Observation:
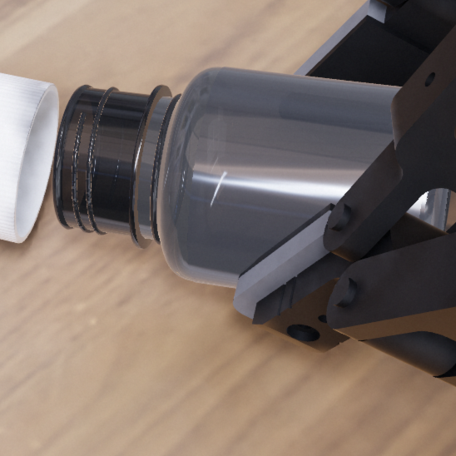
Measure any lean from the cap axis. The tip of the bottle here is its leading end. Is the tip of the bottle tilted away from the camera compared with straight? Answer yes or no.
yes
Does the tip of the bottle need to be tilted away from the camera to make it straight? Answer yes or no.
no
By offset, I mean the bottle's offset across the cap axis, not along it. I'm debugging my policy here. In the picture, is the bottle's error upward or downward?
Upward
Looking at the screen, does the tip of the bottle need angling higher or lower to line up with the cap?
Higher
